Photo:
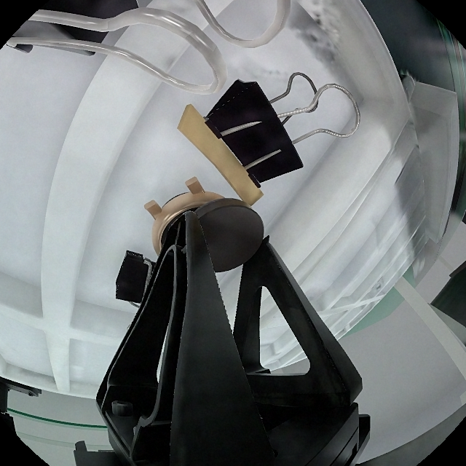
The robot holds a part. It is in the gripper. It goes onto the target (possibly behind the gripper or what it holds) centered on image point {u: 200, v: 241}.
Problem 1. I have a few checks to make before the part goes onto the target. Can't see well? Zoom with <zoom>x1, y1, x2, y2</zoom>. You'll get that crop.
<zoom>90, 90, 340, 340</zoom>
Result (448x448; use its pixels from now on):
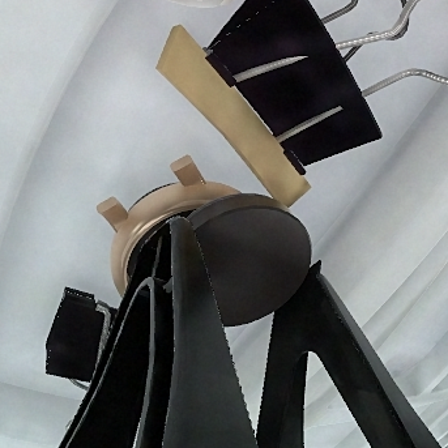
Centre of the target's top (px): [197, 271]
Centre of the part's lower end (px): [234, 256]
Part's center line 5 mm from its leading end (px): [241, 269]
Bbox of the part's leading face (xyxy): [164, 192, 298, 308]
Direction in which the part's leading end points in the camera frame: [-0.35, -0.58, 0.74]
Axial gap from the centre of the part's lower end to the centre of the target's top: 2.0 mm
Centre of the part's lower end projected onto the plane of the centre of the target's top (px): [232, 251]
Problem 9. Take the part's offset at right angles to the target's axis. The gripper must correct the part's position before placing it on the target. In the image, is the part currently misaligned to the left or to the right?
To the right
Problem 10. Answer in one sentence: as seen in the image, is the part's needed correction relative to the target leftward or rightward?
Its needed correction is leftward.
